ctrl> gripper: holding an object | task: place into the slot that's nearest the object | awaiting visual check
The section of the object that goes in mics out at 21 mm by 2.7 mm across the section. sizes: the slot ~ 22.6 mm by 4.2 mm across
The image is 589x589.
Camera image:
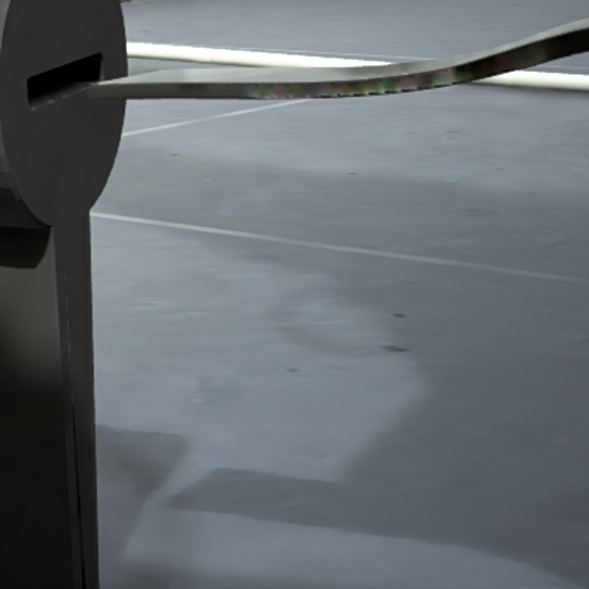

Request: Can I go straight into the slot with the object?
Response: No. Twist the object 4.0 degrees counterclockwise, as seen from its tail end. Then push it straight in.
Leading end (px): [121, 85]
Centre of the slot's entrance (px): [67, 80]
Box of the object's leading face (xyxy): [86, 69, 154, 101]
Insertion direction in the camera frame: [-0.89, -0.07, 0.45]
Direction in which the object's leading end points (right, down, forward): [-0.89, -0.06, 0.46]
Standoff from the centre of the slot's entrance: 7.3 mm
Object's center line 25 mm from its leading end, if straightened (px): [311, 90]
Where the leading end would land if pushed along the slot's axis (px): [69, 83]
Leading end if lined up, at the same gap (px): [120, 81]
